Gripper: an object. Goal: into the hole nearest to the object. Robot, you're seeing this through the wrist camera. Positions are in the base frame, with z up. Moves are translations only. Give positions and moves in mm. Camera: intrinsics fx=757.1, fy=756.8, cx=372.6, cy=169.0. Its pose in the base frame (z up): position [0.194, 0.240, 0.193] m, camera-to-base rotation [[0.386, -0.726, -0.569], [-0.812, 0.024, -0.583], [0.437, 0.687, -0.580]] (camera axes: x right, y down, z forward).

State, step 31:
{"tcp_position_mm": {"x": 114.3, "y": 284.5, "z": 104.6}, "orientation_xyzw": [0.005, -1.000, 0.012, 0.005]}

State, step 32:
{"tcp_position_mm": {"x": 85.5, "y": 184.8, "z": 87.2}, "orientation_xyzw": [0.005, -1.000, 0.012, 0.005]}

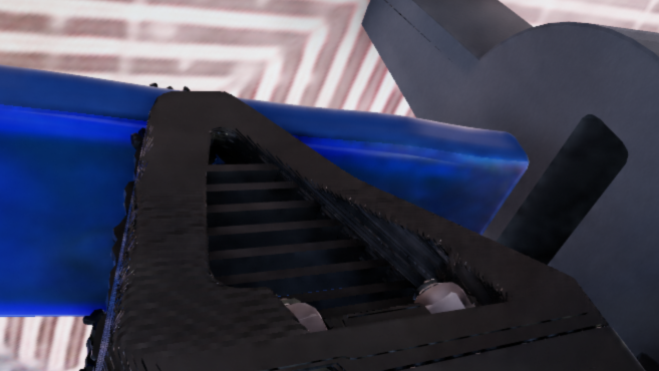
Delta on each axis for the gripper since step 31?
{"x": -28.8, "y": -99.7, "z": -17.4}

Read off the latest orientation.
[0.005, -1.000, 0.012, 0.005]

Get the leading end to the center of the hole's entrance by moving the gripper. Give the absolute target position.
{"x": 88.1, "y": 160.9, "z": 88.5}
